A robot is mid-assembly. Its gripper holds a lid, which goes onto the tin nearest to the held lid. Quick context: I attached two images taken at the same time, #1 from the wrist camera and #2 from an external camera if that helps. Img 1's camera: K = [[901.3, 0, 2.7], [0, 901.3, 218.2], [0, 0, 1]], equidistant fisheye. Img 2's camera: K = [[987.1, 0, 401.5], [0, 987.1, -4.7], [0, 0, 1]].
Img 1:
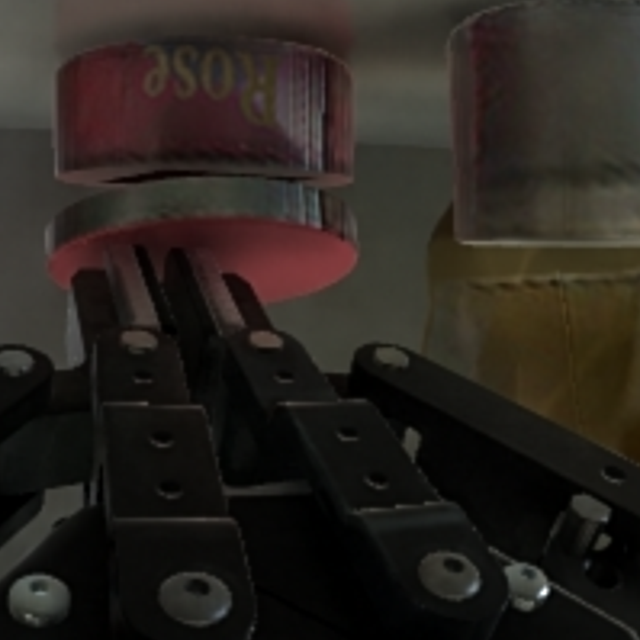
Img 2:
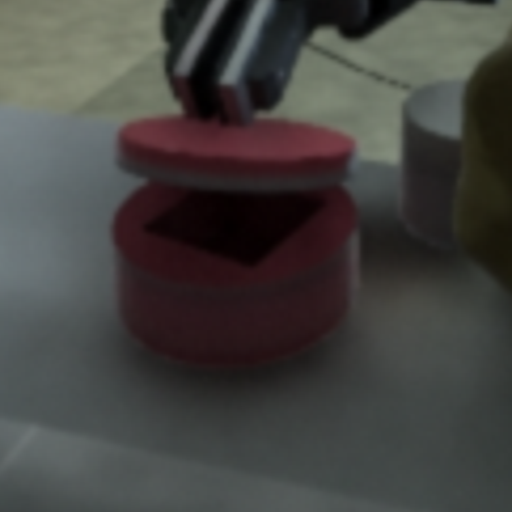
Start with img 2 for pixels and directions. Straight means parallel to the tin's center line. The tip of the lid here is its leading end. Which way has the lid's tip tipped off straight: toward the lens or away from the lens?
Toward the lens, by 17°.
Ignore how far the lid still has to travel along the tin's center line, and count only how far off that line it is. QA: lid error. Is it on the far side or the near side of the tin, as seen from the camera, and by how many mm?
Far side, 6.5 mm
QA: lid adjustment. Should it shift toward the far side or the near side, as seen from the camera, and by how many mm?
Near side, 6.5 mm
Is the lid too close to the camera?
No.
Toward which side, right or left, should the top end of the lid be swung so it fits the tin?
left
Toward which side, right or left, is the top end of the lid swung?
right
